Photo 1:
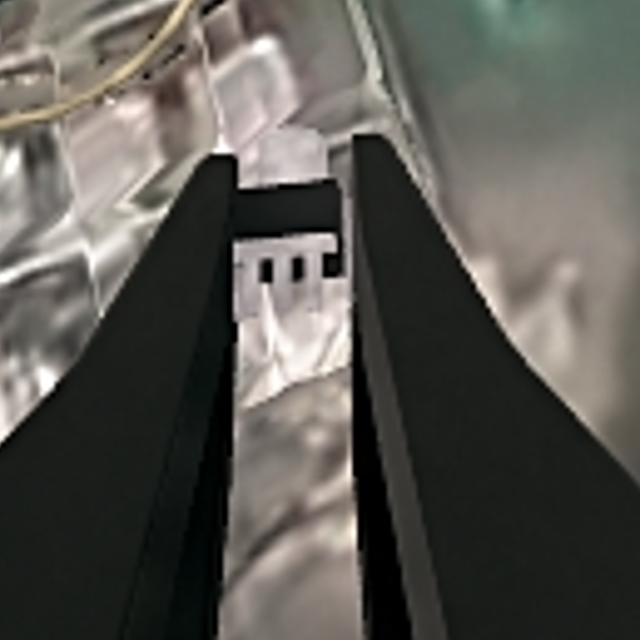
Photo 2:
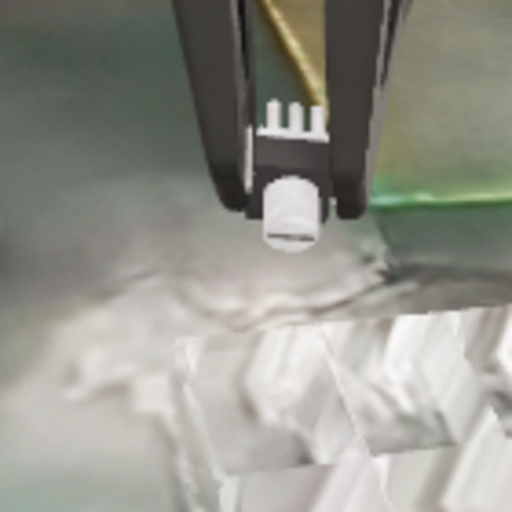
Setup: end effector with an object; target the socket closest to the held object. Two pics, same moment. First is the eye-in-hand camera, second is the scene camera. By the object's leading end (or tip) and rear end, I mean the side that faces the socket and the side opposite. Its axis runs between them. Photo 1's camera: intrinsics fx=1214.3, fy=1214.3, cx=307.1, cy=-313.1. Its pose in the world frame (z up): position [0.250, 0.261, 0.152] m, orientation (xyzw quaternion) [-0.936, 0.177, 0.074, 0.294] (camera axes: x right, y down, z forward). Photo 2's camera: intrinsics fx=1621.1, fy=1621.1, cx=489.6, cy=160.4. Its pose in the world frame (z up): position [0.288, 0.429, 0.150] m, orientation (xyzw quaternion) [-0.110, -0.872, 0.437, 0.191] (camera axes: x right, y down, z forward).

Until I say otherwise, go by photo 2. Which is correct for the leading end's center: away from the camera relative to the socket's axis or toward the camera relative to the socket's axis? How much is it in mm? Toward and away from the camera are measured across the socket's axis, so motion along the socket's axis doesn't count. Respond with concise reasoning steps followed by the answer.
Photo 2: leading end at (285, 206), socket at (268, 398)
Photo 1: leading end at (305, 253), socket at (341, 228)
Let g be the gap along the axis, d the offset away from photo 2's camera, and s the offset to the right in photo 2
s ≈ -2.9 mm
In photo 2 it looks 22.4 mm out along the axis: 0.73 g + 0.68 d + 0.01 s = 22.4
In photo 1 it looks 3.5 mm across the axis (down is positive): 0.87 d + 0.49 s = 3.5
Solving: g = 25.5 mm, d = 5.7 mm
Final answer: away, 5.7 mm

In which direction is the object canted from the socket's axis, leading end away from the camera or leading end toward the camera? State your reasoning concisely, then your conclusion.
If it were straight, the object would be seen about 54° from end-on
It's seen about 41° from end-on
Its rear end leans 54 - 41 = 13° toward the camera, so its leading end points away from the camera
Final answer: away

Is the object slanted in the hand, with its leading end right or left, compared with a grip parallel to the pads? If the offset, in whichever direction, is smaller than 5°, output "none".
left

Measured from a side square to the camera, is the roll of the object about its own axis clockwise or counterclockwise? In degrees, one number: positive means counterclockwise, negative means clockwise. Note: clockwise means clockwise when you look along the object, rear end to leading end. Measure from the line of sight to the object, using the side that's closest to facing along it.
+9
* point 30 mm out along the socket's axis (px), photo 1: (267, 174)
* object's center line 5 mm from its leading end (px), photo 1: (293, 231)
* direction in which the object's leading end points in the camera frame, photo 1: [0.21, 0.70, 0.68]
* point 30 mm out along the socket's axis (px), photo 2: (311, 208)
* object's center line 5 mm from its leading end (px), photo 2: (291, 179)
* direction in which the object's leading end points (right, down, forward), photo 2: [-0.22, 0.66, 0.72]
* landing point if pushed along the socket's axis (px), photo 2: (252, 363)
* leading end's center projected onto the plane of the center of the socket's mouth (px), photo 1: (363, 287)

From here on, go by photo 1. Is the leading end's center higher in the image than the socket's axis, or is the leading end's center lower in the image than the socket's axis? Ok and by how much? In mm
lower, 6.0 mm

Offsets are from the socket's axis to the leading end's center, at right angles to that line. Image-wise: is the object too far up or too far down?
Too far down
